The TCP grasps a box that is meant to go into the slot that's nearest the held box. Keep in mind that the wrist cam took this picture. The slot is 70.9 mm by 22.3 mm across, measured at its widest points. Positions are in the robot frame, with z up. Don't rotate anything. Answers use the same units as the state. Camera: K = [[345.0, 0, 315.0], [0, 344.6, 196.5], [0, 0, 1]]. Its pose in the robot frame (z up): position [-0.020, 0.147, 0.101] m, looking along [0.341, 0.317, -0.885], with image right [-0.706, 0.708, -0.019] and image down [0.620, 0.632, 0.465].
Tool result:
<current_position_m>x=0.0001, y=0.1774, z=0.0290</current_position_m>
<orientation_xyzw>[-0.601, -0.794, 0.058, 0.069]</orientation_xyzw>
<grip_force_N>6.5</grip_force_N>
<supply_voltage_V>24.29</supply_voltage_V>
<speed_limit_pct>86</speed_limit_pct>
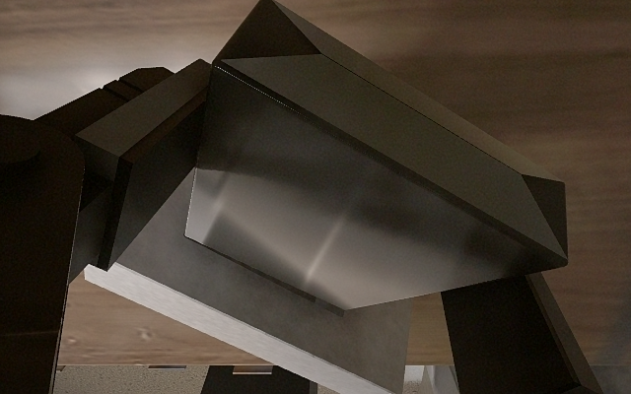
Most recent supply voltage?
24.29 V
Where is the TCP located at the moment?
x=0.0001, y=0.1774, z=0.0290
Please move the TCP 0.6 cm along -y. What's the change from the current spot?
x=0.0000, y=-0.0060, z=0.0000
